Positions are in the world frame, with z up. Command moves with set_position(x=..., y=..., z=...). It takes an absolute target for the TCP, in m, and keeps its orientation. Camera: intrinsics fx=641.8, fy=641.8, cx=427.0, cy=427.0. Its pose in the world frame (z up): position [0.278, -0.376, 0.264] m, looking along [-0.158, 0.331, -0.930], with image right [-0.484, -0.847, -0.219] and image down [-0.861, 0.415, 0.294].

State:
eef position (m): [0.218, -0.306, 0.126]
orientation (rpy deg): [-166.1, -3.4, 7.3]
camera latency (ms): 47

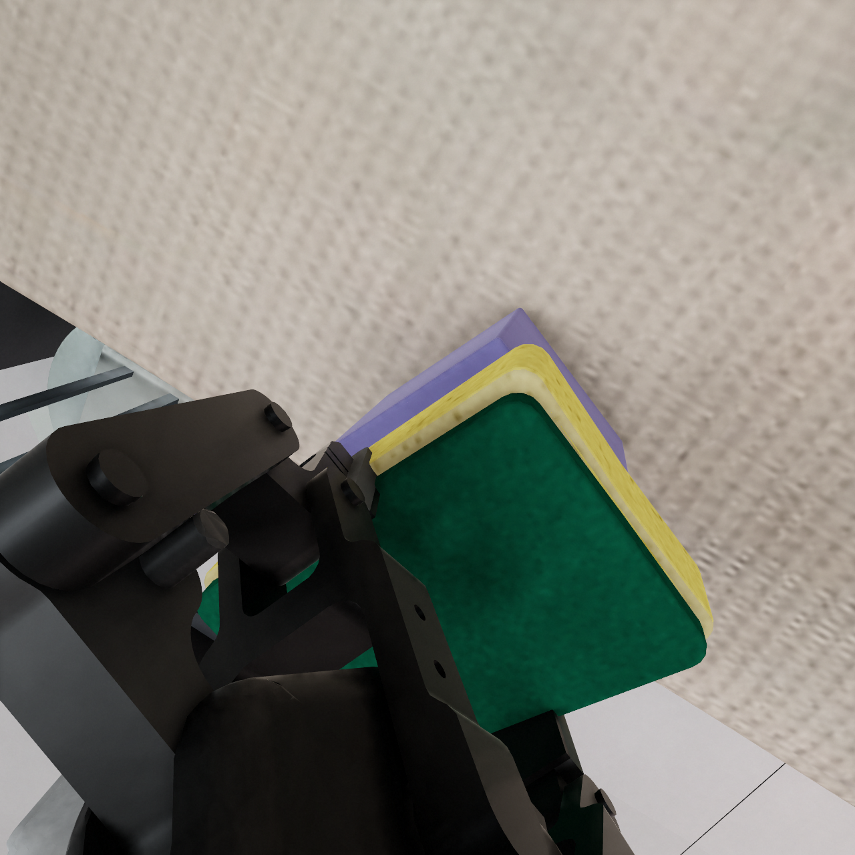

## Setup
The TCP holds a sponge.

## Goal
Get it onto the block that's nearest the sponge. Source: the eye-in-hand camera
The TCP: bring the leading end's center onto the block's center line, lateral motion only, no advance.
set_position(x=0.222, y=-0.309, z=0.126)
